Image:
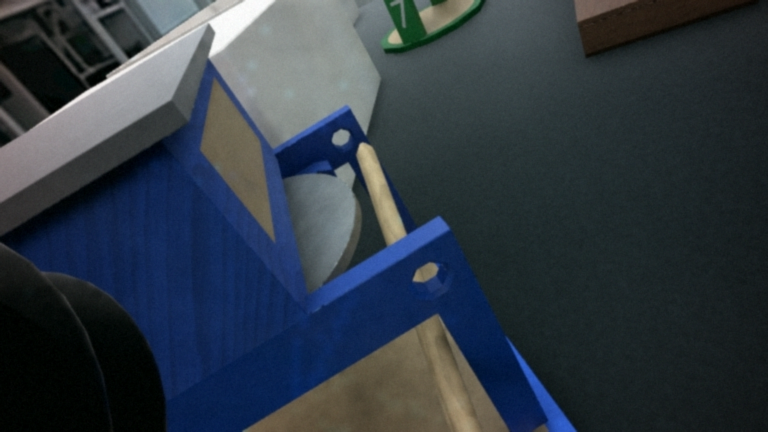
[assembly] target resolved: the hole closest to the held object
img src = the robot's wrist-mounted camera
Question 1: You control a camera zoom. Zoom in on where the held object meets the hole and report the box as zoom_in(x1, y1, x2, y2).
zoom_in(310, 90, 410, 190)
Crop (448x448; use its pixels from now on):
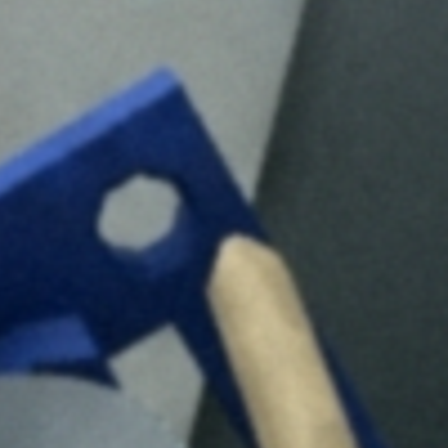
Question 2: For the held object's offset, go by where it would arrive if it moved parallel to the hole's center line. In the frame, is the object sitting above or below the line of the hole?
Above
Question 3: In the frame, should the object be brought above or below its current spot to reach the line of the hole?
Below
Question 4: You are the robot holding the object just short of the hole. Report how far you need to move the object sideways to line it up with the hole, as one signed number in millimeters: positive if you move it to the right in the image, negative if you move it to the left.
-6.2 mm
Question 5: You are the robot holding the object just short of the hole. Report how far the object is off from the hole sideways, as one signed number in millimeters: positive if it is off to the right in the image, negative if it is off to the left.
+6.2 mm
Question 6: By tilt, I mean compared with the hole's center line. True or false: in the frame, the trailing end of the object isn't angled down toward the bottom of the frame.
False
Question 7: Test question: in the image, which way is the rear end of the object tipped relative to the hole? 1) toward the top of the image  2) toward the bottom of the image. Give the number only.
2
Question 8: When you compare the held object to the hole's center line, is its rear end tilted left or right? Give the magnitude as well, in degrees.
1° left
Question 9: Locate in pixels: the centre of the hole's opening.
[145, 223]
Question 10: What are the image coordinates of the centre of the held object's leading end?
[236, 248]
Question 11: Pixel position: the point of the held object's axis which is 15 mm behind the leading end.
[269, 340]
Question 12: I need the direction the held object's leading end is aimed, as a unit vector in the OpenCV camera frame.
[-0.25, -0.69, 0.68]
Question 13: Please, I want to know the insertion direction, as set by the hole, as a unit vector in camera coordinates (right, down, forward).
[-0.28, -0.46, 0.85]
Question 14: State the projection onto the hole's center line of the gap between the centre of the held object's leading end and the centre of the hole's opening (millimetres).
15.9
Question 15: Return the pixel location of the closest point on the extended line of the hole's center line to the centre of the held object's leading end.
[177, 273]
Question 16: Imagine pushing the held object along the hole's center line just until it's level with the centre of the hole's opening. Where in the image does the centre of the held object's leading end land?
[201, 200]
